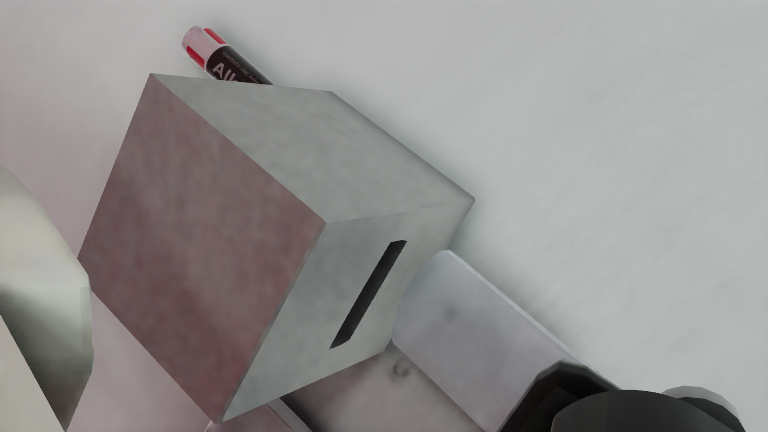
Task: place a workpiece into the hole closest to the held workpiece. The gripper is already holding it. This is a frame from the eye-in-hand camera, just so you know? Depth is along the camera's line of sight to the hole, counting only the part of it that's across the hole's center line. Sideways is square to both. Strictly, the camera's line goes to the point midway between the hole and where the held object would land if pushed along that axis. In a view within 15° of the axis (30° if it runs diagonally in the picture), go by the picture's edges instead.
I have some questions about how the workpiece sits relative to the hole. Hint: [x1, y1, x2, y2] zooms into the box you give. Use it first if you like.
[290, 80, 630, 420]
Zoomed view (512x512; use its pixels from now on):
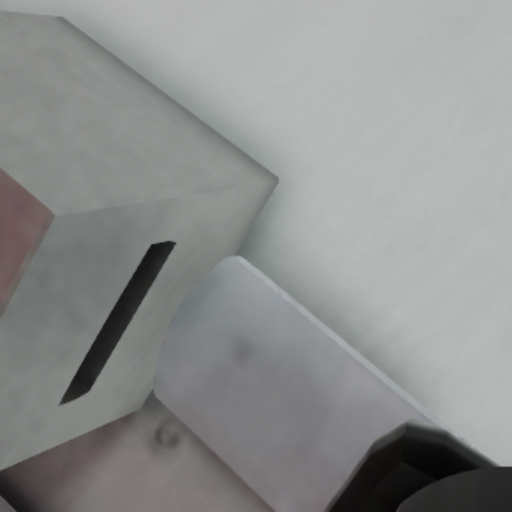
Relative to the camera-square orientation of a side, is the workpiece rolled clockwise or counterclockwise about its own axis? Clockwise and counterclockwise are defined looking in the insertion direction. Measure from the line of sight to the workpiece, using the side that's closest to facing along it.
counterclockwise
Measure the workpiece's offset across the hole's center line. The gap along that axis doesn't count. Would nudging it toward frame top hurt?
Yes
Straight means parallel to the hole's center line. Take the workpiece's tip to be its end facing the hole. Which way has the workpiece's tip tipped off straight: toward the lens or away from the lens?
Away from the lens, by 4°.
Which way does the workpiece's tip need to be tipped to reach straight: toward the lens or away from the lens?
Toward the lens, by 4°.
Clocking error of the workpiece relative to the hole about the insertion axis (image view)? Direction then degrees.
CCW 3 deg
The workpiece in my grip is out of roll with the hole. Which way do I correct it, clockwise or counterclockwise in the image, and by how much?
Clockwise, by 3°.
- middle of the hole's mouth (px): [116, 323]
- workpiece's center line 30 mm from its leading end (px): [341, 454]
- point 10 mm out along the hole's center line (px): [167, 367]
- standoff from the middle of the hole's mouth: 6.4 mm
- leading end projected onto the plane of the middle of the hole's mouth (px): [147, 285]
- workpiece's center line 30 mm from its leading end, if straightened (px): [346, 452]
